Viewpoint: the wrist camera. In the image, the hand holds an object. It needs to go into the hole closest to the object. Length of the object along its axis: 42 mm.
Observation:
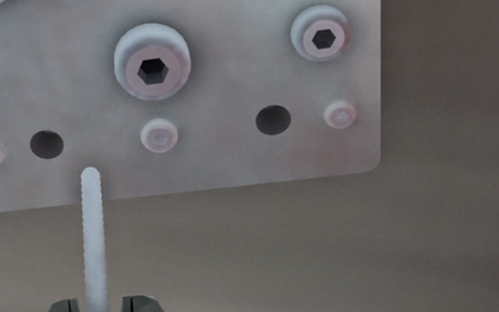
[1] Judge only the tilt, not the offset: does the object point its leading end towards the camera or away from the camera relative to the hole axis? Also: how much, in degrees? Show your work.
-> Leading end at (90, 173)
30 mm back along its center line: (97, 295)
If it were straight, that would be at (85, 298)
The difference has a component of 4.2 px towards the camera
At about 5.51 px/mm, that's 4.2 / 5.51 = 0.8 mm
Its back end leans asin(0.8 / 30) = 2° that way, so its leading end points away from the camera
=> away, 2 degrees
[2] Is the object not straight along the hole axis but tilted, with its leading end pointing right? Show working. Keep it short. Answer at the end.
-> Leading end at (90, 173)
30 mm back along its center line: (97, 295)
If it were straight, that would be at (85, 298)
The difference has a component of 11.5 px right
At about 7.28 px/mm, that's 11.5 / 7.28 = 1.6 mm
Its back end leans asin(1.6 / 30) = 3° that way, so its leading end points left
=> no
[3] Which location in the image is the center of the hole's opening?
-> (46, 144)
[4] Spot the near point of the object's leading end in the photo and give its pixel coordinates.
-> (91, 165)
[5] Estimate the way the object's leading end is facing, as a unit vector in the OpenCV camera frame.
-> [-0.02, -0.44, 0.90]
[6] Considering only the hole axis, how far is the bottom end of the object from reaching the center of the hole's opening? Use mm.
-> 8.4 mm
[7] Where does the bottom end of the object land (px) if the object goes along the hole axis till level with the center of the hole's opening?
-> (91, 147)
